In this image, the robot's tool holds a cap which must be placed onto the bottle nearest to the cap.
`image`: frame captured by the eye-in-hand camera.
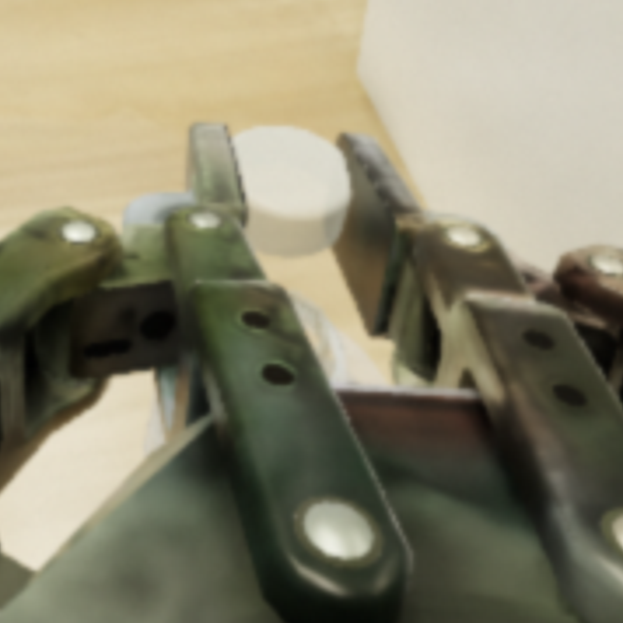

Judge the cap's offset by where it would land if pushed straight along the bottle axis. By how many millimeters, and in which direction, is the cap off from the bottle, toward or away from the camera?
3.2 mm away from the camera

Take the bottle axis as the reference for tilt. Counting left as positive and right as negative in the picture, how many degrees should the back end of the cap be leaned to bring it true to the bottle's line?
5°

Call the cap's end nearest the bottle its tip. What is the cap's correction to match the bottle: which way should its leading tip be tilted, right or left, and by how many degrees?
Right, 5 degrees

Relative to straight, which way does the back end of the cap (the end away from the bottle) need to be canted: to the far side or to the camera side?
Camera side

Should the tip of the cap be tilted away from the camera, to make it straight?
Yes

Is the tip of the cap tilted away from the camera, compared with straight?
No

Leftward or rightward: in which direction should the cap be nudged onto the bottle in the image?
Rightward

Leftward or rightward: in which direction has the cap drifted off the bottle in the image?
Leftward
